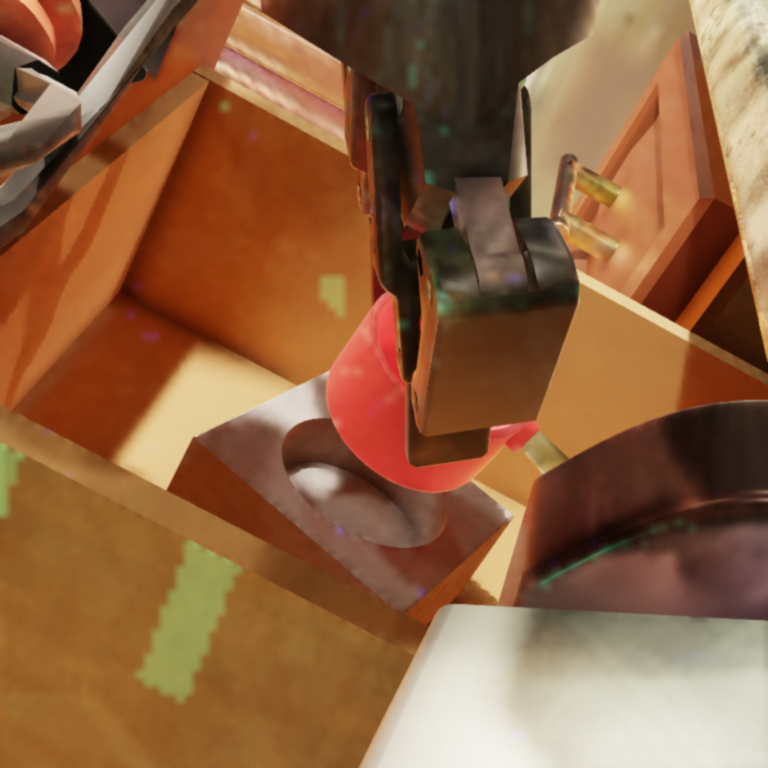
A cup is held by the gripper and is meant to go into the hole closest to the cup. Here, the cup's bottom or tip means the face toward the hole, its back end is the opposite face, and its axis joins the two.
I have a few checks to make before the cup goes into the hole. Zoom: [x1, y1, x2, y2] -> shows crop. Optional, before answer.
[170, 250, 550, 630]
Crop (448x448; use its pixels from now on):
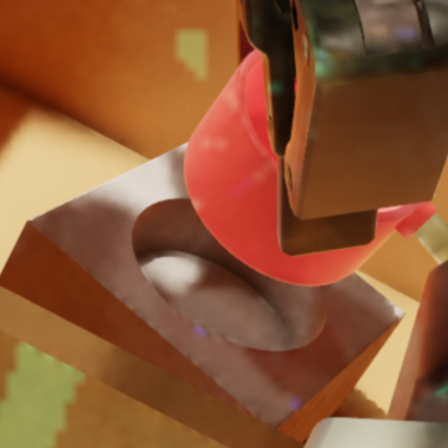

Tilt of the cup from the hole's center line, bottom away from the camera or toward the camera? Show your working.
If it were straight, the cup would be seen about 60° from end-on
It's seen about 48° from end-on
Its back end leans 60 - 48 = 12° toward the camera, so its bottom points away from the camera
Final answer: Away

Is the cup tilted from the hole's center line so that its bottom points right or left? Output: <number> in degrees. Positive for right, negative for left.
-6

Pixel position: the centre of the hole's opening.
(231, 271)

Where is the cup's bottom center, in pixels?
(274, 201)

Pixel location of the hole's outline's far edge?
(260, 223)

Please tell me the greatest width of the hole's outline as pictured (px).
216

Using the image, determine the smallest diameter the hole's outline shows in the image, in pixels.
119

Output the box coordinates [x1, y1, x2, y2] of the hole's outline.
[131, 198, 326, 350]

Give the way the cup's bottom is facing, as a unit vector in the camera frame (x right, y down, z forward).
[-0.47, 0.59, 0.65]

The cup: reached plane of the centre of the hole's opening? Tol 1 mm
No

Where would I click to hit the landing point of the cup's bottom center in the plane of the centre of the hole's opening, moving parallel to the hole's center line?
(231, 271)
